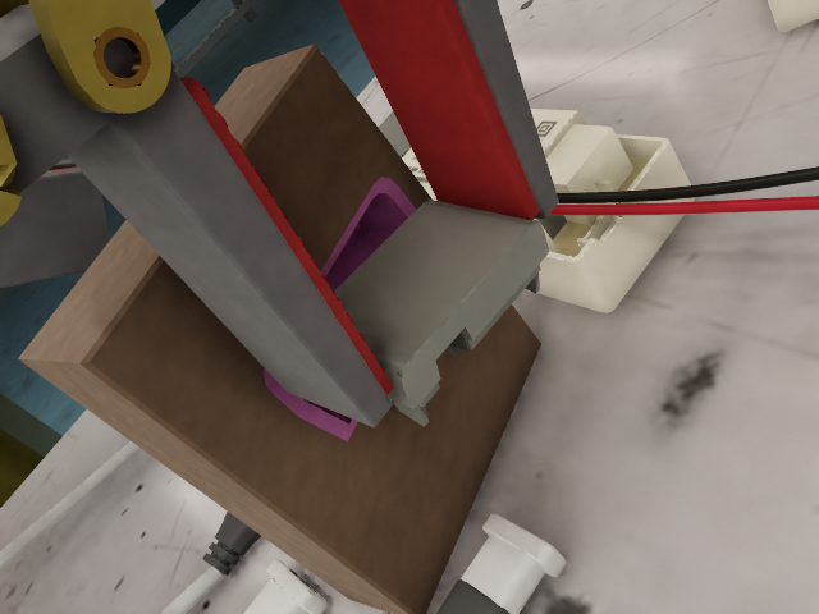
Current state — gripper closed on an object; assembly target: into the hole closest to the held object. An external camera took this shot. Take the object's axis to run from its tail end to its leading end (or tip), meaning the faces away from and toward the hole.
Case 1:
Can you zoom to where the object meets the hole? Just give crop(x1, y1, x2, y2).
crop(160, 40, 580, 460)
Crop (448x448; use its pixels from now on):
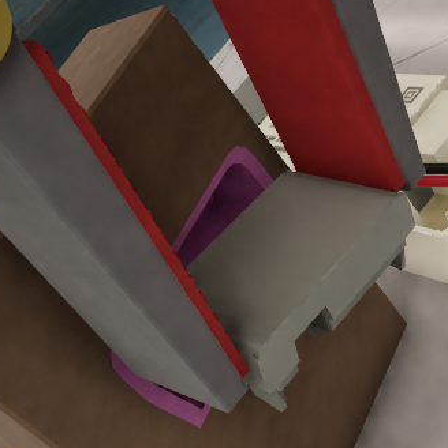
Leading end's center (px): (237, 269)
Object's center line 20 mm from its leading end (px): (325, 297)
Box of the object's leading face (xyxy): [149, 170, 310, 371]
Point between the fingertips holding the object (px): (278, 261)
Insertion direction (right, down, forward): [-0.73, 0.01, 0.68]
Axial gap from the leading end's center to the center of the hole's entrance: 7 mm
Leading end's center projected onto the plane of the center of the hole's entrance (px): (210, 270)

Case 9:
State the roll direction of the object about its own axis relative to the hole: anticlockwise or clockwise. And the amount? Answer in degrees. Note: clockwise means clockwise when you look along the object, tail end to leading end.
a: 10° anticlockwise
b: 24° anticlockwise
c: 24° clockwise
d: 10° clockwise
d

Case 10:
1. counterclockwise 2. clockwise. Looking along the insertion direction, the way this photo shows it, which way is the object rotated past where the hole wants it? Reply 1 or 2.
2

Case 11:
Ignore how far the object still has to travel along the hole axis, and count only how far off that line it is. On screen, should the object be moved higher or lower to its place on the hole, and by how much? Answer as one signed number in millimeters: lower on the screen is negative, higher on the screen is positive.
-3 mm

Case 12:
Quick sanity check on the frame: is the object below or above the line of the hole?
Above

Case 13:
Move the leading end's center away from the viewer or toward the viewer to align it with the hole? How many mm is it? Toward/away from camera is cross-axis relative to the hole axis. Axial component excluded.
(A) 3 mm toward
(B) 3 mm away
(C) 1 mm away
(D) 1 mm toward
C

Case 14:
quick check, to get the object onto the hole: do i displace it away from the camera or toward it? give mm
away from the camera, 1 mm

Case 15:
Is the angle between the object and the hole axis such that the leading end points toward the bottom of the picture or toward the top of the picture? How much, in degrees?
Up, 15°

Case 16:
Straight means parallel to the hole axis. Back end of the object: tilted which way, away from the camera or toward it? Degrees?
Away from the camera, 2°

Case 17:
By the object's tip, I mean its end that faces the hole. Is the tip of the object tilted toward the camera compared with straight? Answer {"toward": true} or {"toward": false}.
{"toward": true}

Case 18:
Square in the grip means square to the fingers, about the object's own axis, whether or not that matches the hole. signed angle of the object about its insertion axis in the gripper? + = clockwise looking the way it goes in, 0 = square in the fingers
+3°

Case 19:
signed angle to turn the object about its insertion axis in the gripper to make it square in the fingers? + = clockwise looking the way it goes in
-3°
